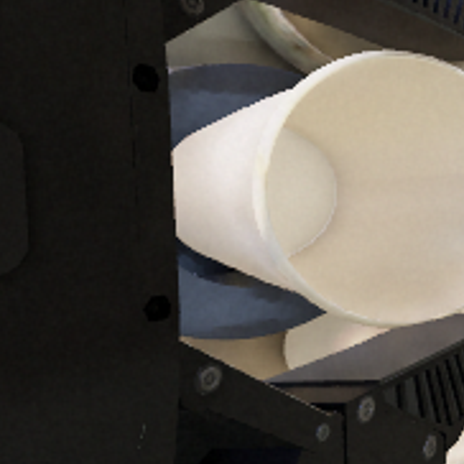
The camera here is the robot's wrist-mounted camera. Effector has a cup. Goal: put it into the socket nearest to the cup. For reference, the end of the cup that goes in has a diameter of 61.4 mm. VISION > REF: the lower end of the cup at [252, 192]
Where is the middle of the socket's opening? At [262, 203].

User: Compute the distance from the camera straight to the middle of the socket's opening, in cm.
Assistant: 29.7 cm

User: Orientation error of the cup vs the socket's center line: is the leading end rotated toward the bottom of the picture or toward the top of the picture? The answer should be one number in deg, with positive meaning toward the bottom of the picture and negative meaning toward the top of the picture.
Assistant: 3.9

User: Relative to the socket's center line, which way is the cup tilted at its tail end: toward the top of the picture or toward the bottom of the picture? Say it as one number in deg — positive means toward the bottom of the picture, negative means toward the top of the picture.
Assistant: -3.9

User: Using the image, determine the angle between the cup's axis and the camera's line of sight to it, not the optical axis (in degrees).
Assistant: 22.2

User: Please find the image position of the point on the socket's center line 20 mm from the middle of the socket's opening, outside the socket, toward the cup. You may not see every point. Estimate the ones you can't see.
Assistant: [290, 207]

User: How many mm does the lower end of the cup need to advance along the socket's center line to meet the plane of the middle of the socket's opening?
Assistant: 3 mm

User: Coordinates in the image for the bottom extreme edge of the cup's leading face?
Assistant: [239, 263]

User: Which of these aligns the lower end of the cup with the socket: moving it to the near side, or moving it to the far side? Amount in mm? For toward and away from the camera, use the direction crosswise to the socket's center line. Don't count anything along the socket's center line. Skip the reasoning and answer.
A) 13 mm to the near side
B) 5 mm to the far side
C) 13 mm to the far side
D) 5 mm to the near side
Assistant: B

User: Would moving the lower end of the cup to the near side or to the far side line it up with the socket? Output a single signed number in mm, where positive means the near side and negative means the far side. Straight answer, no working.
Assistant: -5

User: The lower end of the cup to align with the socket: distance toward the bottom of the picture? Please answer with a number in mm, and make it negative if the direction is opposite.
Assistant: 3

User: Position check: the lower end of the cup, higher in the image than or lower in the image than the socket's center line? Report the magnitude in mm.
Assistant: 3 mm higher

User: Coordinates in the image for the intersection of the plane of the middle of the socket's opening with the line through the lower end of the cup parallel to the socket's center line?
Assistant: [248, 191]

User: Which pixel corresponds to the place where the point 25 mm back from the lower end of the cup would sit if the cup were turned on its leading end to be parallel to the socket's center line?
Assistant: [288, 196]

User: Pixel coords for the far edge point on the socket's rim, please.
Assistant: [351, 214]

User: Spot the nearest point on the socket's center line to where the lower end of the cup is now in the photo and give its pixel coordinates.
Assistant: [266, 203]

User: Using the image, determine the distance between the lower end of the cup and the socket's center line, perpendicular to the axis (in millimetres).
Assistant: 6
